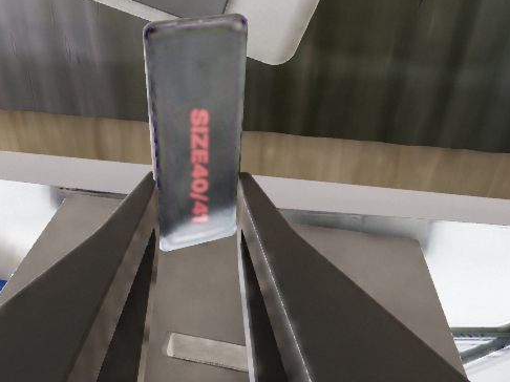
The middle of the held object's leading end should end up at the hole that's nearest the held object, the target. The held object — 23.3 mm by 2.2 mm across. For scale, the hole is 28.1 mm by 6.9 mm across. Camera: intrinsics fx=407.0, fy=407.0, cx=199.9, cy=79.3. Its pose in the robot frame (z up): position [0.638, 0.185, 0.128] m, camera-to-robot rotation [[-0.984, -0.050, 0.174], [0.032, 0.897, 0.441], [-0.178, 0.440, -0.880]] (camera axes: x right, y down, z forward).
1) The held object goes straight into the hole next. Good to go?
Not yet. Roll the held object 27° clockwise, as seen from its tail end. Move the held object 4.4 mm right and 12.0 mm towards the camera. Then slide it straight in.

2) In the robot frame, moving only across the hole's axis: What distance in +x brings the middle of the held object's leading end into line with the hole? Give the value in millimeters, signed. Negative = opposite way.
-6.3

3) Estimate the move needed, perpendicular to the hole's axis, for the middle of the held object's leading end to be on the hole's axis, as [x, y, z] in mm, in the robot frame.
[-6.3, 0.2, 11.1]

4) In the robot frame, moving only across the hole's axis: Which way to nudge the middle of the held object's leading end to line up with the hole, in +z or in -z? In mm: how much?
+z, 11.1 mm

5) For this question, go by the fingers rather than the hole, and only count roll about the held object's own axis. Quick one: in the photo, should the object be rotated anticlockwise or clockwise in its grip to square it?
It should be rotated clockwise in its grip.

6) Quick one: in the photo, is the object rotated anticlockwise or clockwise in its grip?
It's rotated anticlockwise in its grip.

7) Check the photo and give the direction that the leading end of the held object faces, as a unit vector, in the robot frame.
[0.03, 1.00, -0.02]

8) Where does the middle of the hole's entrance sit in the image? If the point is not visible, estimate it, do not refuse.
(213, 352)

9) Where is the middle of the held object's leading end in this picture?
(198, 241)

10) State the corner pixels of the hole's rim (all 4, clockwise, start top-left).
(171, 332), (261, 349), (260, 374), (165, 355)

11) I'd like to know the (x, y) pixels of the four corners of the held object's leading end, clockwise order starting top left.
(159, 247), (234, 229), (236, 235), (160, 253)

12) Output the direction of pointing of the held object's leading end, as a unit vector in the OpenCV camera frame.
[0.00, 0.88, 0.47]

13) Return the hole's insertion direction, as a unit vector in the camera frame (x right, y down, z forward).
[0.01, 0.90, 0.45]

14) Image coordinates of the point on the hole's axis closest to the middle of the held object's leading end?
(214, 277)

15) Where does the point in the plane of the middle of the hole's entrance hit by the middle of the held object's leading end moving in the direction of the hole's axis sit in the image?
(199, 313)
